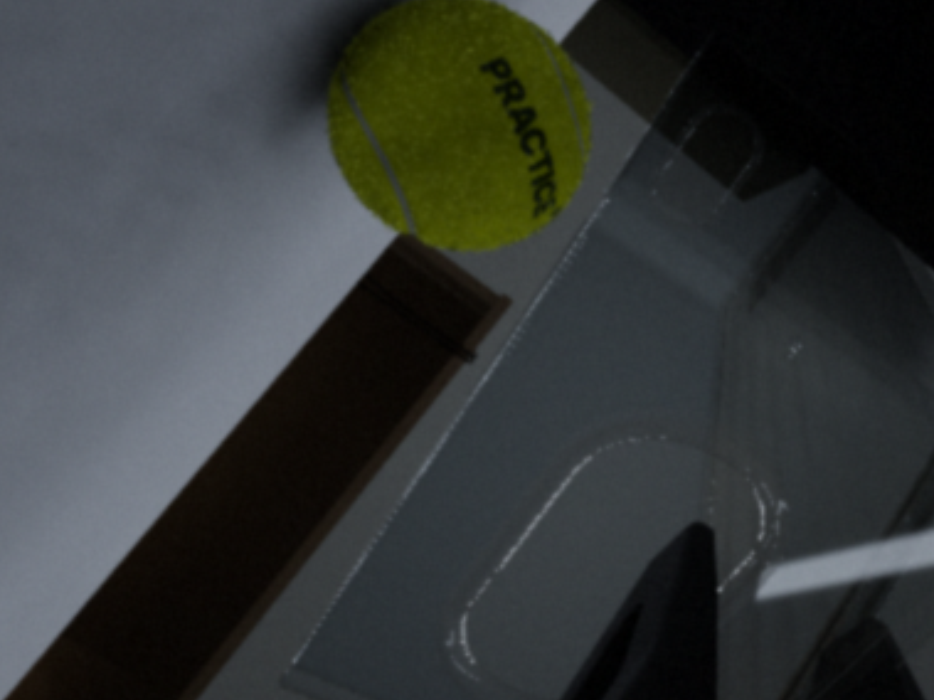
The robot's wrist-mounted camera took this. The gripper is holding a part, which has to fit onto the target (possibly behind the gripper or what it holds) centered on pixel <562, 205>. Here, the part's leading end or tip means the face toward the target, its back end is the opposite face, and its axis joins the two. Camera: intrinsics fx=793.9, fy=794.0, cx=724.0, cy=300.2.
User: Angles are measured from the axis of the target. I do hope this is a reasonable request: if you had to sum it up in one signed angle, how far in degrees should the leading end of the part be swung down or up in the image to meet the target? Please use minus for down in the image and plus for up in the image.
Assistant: +4°

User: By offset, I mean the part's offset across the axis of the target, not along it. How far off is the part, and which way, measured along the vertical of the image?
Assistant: 3.7 mm toward the top

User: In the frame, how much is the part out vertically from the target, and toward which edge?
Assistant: 3.7 mm, toward the top edge

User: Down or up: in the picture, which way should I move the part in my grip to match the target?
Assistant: down
